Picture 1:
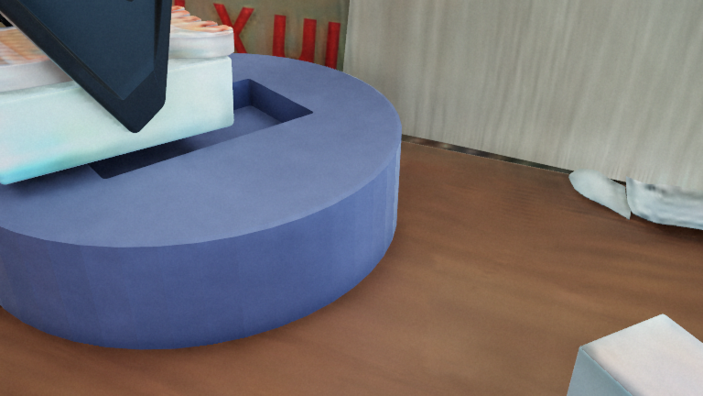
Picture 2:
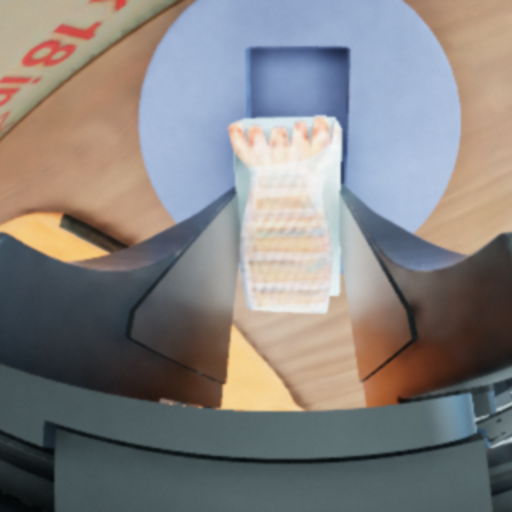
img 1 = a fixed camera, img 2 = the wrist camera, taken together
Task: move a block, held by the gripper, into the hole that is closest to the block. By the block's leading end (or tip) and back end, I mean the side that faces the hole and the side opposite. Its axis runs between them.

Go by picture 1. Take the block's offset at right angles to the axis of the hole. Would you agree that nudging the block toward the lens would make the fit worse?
Yes
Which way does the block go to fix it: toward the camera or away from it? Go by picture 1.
Away from the camera, 6.5 mm.
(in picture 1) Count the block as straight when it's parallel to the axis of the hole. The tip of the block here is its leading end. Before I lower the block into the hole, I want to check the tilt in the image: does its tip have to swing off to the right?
Yes
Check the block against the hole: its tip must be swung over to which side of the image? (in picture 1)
Right
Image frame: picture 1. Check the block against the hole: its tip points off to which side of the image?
Left
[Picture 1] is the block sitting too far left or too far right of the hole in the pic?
too far left
